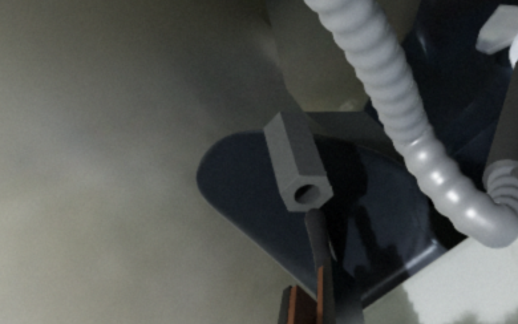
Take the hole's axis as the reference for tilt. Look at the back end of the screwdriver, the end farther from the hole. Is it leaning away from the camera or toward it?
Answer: Toward it
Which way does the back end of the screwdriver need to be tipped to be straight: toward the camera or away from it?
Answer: The back end needs to be tipped away from the camera.
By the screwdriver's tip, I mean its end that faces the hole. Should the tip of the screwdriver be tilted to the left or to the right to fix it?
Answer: The tip should be tilted to the left.
